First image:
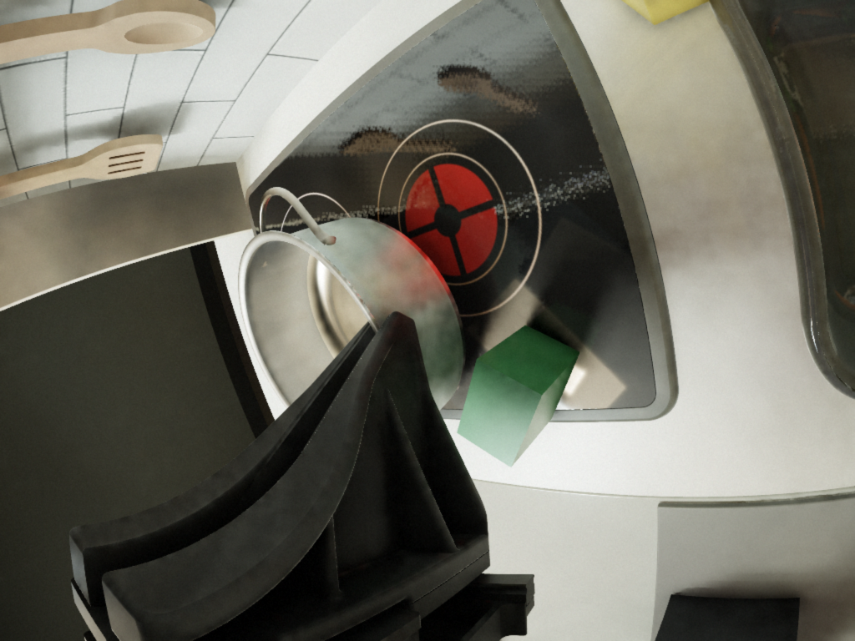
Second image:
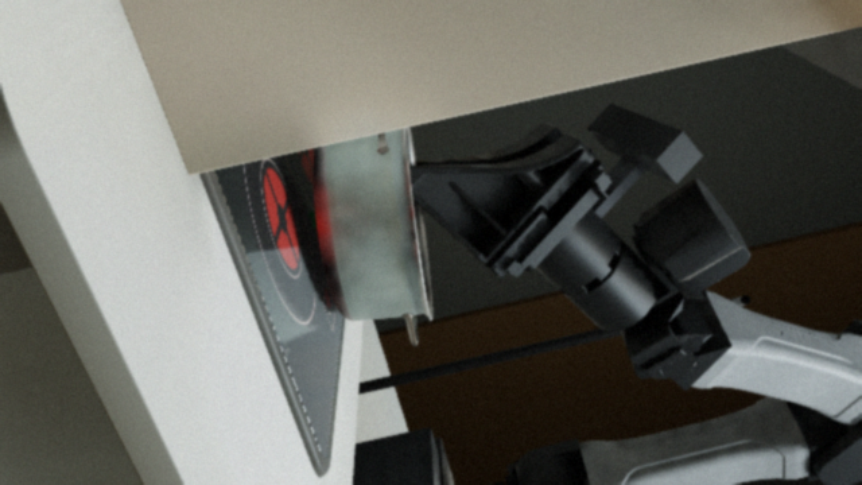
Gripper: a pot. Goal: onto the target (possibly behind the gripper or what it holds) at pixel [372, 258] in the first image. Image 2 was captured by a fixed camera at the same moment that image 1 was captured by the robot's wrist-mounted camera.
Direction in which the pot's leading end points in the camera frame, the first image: [0.60, -0.40, 0.69]
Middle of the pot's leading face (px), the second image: [329, 227]
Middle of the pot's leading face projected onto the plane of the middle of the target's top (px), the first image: [395, 311]
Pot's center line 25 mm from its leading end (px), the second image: [371, 221]
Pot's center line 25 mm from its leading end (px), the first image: [349, 336]
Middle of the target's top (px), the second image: [296, 184]
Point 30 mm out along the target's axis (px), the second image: [348, 172]
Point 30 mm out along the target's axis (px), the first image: [329, 270]
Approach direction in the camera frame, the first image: [0.63, -0.30, 0.71]

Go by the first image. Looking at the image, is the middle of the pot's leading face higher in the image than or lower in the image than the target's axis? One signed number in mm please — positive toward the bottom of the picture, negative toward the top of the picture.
31.6

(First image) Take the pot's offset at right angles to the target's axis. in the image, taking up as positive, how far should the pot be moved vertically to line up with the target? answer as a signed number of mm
+31.6 mm

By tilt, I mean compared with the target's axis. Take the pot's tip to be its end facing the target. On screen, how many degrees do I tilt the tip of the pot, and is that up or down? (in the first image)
6.6°, down

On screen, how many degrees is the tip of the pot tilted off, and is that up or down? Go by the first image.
6.6°, up
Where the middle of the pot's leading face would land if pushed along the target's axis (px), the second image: [314, 230]
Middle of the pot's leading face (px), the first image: [384, 316]

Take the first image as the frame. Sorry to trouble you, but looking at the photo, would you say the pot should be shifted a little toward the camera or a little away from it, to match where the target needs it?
away

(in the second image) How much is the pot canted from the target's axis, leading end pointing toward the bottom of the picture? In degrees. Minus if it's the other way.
-6.4

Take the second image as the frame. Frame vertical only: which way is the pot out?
Toward the bottom

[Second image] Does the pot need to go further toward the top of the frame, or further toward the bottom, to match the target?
Further toward the top
